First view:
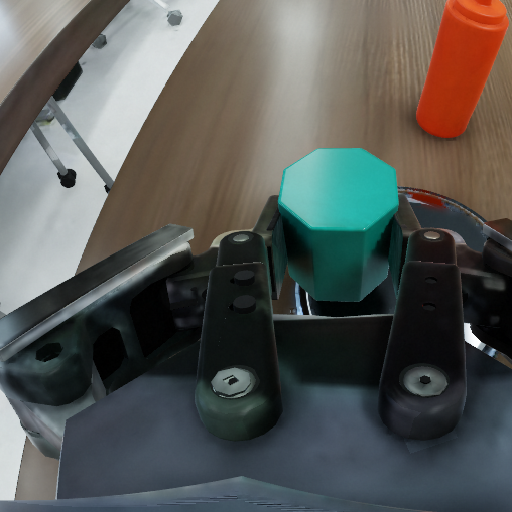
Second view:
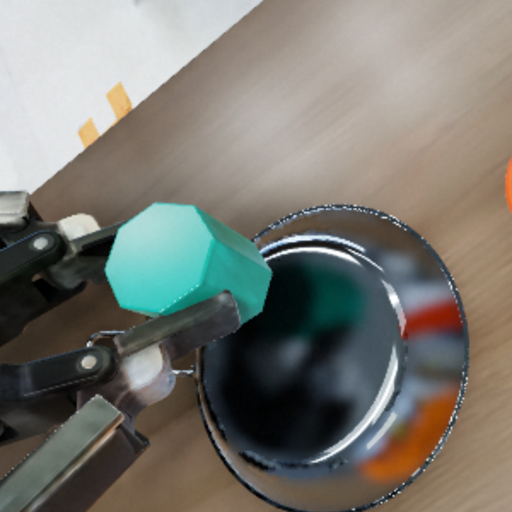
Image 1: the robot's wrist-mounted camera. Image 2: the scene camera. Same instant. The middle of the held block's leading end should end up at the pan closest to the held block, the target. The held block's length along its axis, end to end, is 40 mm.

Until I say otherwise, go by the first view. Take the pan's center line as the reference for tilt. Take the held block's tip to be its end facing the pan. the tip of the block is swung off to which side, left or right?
right
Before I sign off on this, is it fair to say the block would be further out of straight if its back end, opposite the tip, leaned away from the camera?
Yes
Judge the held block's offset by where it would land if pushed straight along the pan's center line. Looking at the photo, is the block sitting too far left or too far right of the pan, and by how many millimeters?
Too far left, 30 mm
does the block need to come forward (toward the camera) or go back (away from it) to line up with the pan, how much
back, 8 mm
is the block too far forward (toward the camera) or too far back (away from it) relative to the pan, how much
too far forward, 8 mm
